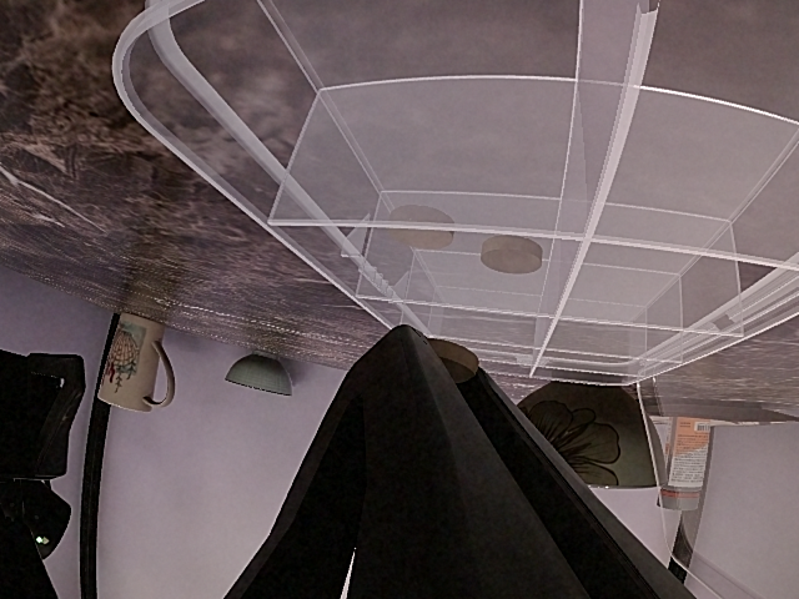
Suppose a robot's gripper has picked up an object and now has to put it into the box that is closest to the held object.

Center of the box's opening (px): (461, 326)
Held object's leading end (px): (446, 346)
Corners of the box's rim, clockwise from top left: (357, 297), (553, 317), (541, 348), (398, 331)
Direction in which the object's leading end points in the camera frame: [0.28, -0.85, 0.45]
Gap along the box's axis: 4 mm
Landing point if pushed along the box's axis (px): (450, 321)

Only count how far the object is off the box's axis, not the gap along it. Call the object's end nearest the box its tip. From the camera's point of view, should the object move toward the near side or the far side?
Toward the far side.

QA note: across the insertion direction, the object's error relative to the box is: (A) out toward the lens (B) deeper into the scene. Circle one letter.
A

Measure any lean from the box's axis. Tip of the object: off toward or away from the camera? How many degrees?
Away, 13°

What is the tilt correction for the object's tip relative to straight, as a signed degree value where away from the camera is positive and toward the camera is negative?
-13°

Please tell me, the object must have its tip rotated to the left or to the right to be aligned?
To the left.

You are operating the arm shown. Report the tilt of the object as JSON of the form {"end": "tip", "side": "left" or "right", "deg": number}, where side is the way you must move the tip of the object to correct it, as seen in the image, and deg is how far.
{"end": "tip", "side": "left", "deg": 5}
